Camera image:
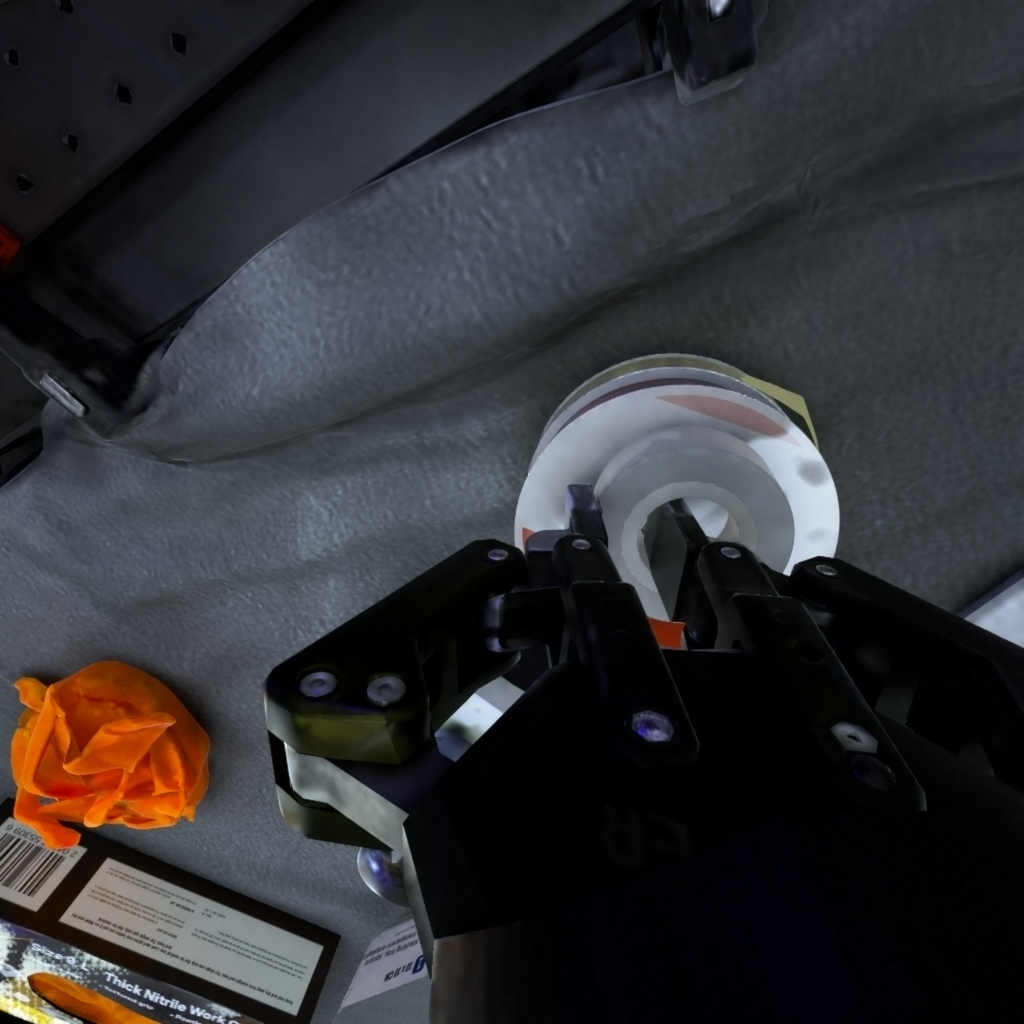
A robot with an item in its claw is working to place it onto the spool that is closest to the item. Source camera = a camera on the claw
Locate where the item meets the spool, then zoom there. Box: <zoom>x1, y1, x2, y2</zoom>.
<zoom>390, 70, 1020, 700</zoom>
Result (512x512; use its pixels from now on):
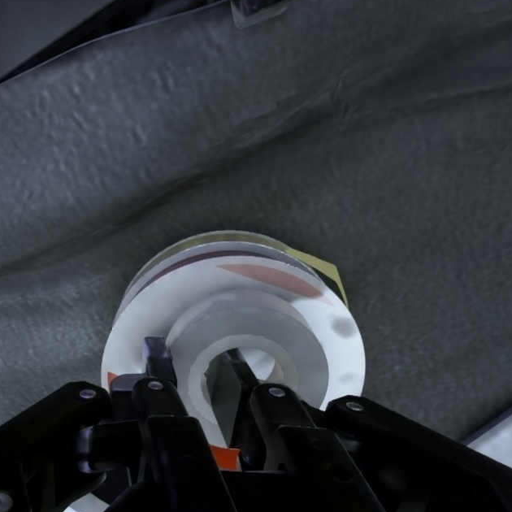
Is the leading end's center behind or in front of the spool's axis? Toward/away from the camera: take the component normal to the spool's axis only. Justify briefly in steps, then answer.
Leading end at (237, 359), spool at (226, 383)
Gap along the axis ≈ 2.8 mm
Pushed straight on, it lands at (236, 356)
Its miss has a component of 24.9 px toward the viewer
Scale that way ≈ 2.32 px/mm
Offset = 24.9 / 2.32 = 10.7 mm
Answer: In front
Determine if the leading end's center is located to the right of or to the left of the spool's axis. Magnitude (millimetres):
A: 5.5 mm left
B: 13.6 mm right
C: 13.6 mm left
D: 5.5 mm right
D
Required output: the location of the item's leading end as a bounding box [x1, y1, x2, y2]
[163, 288, 315, 421]
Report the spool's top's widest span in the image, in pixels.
264
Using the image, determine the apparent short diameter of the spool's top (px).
226
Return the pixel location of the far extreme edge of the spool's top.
(249, 483)
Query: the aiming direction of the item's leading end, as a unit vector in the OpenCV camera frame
[0.17, -0.43, 0.89]
